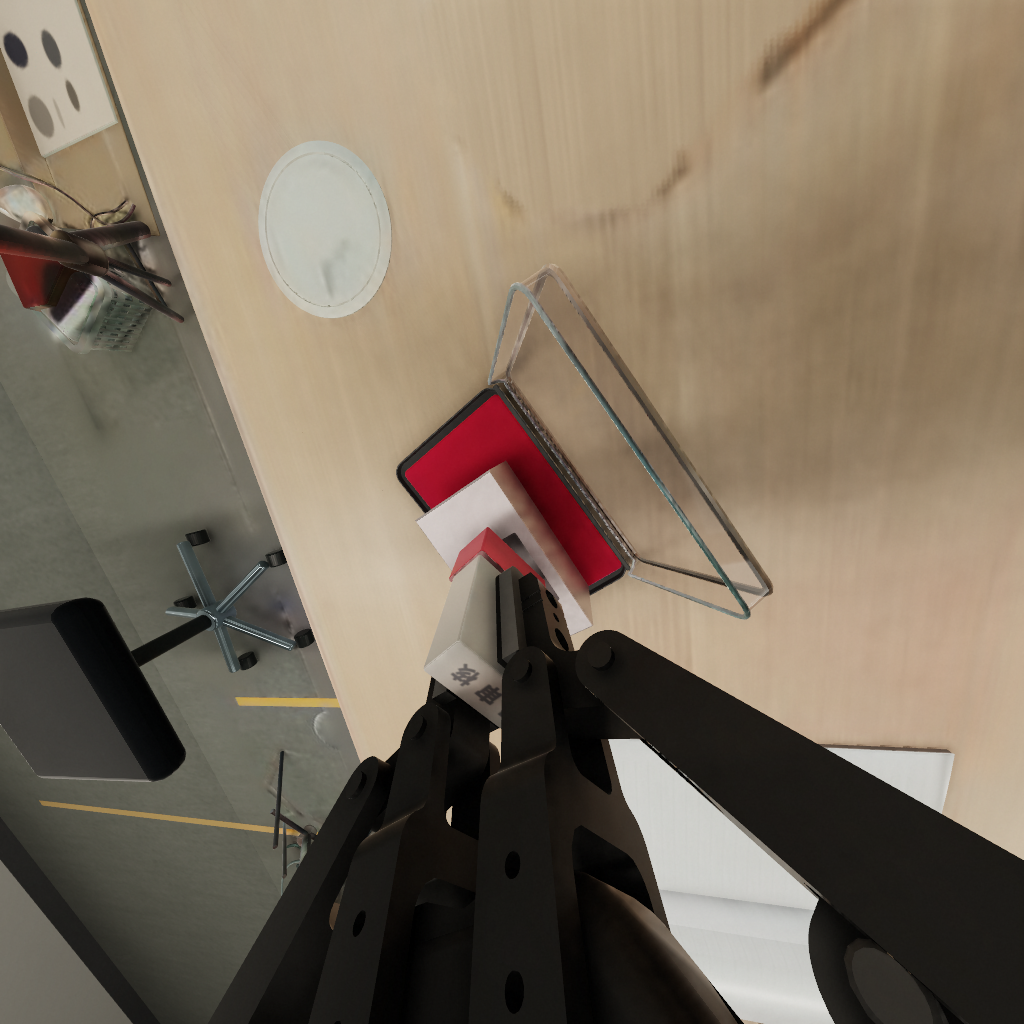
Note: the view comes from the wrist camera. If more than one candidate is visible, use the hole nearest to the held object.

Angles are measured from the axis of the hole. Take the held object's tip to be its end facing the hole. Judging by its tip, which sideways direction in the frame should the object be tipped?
Right
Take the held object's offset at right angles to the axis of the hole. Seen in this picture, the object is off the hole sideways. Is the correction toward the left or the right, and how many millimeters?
Toward the right, 8.8 mm
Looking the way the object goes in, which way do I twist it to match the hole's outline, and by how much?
Clockwise, 9°
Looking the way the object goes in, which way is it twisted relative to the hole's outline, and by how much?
Counterclockwise, 9°
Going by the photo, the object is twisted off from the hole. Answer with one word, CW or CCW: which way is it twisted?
CCW
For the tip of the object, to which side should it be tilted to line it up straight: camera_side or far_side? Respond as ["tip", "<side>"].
["tip", "far_side"]
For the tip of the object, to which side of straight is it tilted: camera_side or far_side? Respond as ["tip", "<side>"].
["tip", "camera_side"]
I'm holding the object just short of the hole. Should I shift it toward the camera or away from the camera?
I should shift it away from the camera.
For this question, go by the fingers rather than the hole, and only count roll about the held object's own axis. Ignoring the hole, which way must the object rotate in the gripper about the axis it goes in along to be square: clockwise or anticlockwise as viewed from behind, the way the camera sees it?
clockwise
